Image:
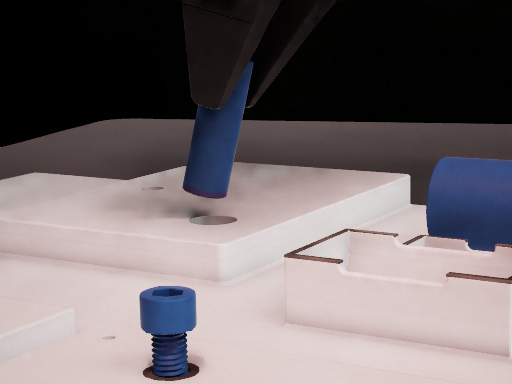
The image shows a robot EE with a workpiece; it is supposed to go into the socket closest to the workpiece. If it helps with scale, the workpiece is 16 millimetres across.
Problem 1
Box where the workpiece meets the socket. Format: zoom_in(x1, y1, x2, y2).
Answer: zoom_in(120, 20, 330, 230)
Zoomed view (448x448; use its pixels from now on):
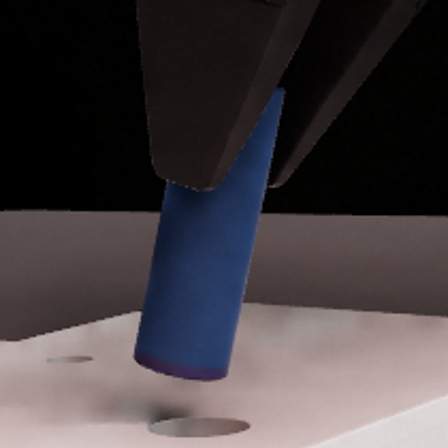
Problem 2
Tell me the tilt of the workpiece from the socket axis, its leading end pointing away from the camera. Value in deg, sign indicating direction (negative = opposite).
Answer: 2.6
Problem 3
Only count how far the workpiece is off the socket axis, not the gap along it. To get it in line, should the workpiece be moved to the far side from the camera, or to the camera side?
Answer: To the camera side, 5 mm.
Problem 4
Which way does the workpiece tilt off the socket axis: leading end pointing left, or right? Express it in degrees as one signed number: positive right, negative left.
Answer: -12.7
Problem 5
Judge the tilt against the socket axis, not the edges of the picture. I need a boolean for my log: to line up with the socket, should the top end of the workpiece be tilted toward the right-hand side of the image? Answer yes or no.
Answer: no
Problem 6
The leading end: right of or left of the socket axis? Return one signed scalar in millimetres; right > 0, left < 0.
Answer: -3
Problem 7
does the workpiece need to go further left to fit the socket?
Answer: no
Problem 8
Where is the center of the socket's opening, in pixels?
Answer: (198, 426)
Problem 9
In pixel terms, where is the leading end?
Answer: (180, 368)
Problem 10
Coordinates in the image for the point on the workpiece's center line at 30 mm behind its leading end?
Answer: (214, 192)
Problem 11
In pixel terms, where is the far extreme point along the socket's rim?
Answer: (198, 416)
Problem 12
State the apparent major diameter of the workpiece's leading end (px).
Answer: 96 px
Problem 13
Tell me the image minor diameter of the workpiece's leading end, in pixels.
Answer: 21 px
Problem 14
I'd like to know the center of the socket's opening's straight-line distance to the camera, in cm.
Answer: 39.9 cm
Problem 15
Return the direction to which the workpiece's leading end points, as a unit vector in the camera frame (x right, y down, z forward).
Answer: [-0.20, 0.96, 0.21]
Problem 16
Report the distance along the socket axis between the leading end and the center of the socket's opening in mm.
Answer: 9 mm
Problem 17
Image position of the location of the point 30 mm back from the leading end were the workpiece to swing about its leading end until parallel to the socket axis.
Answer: (174, 188)
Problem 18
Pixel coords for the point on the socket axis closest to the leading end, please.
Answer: (197, 372)
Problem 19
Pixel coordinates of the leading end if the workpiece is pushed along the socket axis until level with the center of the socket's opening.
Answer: (181, 421)
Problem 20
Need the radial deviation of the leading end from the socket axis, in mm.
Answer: 6 mm
